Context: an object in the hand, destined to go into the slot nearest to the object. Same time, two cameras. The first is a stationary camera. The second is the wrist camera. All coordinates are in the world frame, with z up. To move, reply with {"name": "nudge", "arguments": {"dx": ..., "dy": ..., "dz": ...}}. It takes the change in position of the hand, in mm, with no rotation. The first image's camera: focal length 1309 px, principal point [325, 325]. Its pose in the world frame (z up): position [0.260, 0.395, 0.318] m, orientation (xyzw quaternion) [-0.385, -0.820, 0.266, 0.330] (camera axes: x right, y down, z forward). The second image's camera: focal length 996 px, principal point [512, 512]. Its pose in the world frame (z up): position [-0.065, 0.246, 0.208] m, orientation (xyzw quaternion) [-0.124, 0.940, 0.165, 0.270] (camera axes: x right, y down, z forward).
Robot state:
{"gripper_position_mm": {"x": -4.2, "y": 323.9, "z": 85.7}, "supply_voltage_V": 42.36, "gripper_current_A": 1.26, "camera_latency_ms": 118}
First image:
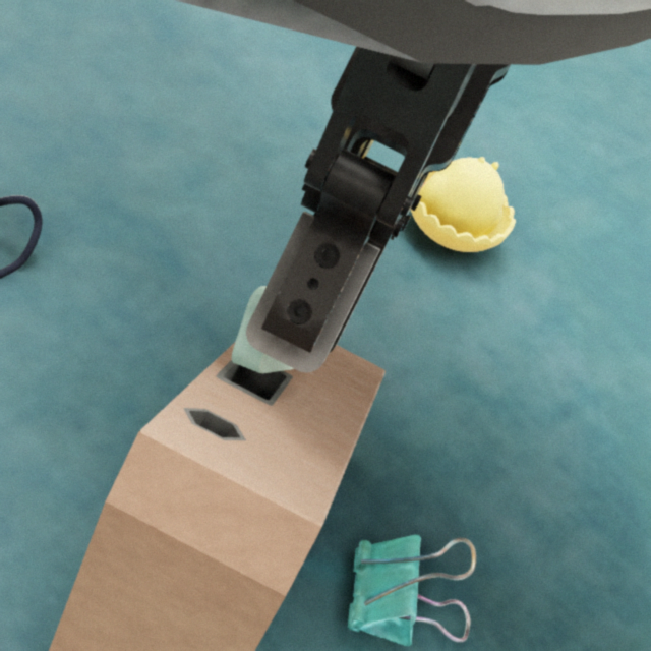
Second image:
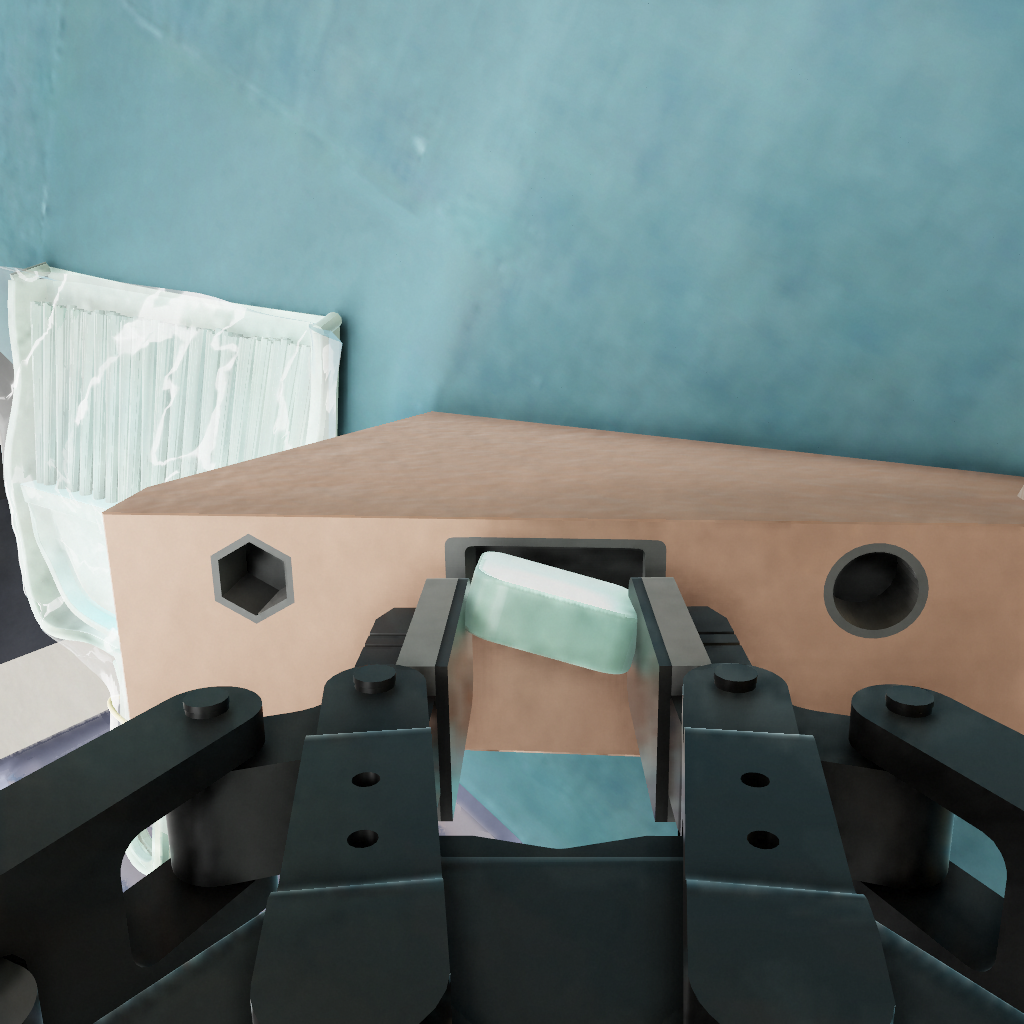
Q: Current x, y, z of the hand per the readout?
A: {"x": -4.2, "y": 323.9, "z": 85.7}
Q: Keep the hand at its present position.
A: {"name": "nudge", "arguments": {"dx": 0.0, "dy": 0.0, "dz": 0.0}}
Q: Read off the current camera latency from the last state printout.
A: 118 ms
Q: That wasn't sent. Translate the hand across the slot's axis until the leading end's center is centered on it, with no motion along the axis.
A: {"name": "nudge", "arguments": {"dx": 0.0, "dy": -0.5, "dz": 0.0}}
